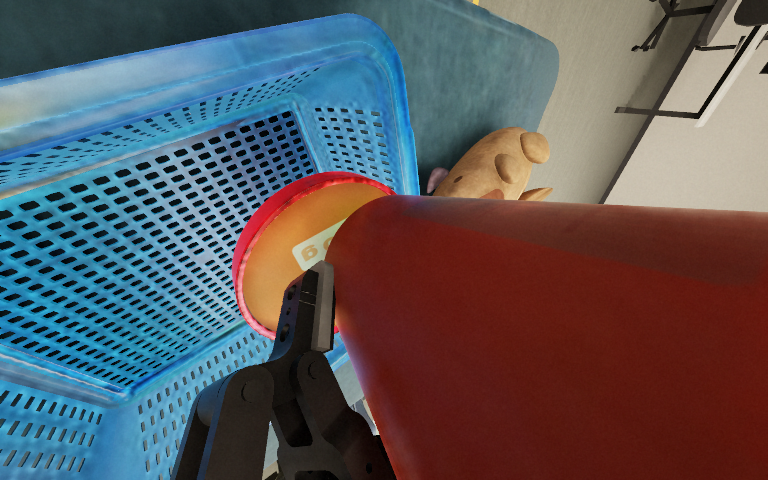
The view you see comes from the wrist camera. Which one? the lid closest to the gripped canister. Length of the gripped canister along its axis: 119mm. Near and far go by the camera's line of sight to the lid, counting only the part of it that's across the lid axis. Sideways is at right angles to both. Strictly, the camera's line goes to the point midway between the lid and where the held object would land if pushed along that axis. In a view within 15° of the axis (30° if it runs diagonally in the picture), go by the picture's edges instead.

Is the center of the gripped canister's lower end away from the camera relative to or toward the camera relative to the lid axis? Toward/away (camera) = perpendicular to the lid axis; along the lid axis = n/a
away
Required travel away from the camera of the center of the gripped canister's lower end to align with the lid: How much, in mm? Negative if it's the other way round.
-5.8
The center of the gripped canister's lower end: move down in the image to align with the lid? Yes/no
yes
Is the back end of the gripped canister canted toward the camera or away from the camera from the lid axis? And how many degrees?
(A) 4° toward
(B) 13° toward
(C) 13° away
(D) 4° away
B
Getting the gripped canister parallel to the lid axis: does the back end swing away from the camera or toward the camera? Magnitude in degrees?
away, 13°
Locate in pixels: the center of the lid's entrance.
(342, 269)
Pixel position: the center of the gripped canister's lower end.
(390, 264)
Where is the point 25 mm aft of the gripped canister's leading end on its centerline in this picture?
(415, 282)
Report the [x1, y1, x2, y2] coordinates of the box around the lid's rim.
[244, 184, 408, 339]
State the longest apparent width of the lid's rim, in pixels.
187 px
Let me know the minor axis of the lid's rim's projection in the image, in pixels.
131 px
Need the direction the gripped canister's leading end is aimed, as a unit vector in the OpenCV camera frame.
[-0.51, -0.29, 0.81]
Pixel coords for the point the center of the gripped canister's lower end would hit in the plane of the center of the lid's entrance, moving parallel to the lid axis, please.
(371, 248)
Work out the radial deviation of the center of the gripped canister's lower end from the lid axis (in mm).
22.8 mm
